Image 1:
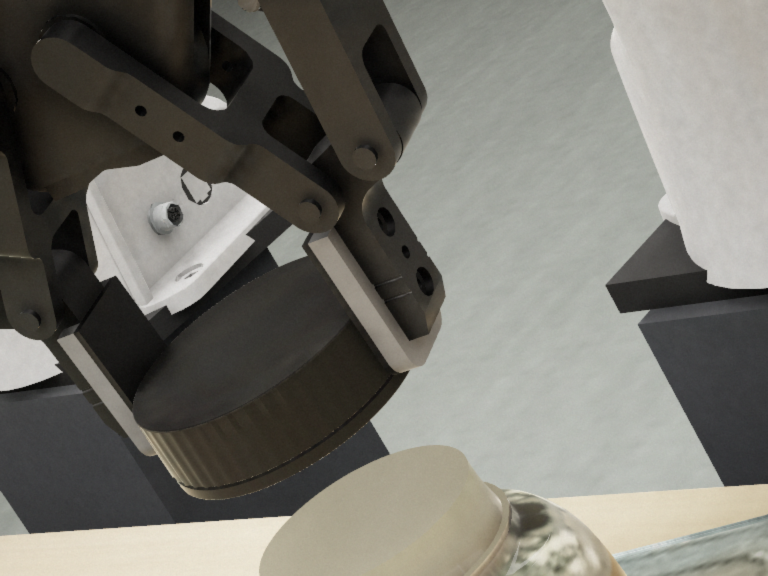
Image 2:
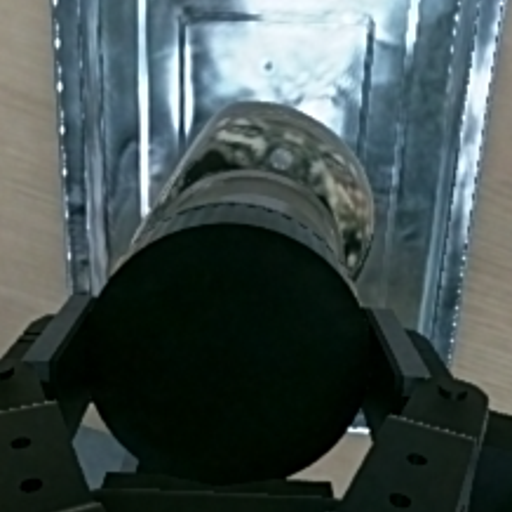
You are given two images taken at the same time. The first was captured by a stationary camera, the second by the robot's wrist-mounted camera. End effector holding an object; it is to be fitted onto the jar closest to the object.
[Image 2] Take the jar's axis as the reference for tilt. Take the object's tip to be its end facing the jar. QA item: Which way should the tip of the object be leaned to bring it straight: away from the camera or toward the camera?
The tip should be leaned 5° toward the camera.

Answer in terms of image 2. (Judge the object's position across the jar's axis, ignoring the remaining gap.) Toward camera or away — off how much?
3.3 mm toward the camera.

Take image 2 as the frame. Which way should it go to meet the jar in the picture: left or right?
Right

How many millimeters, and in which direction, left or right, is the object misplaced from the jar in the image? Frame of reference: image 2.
3.3 mm, left

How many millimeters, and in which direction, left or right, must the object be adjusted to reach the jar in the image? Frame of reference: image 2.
3.3 mm, right
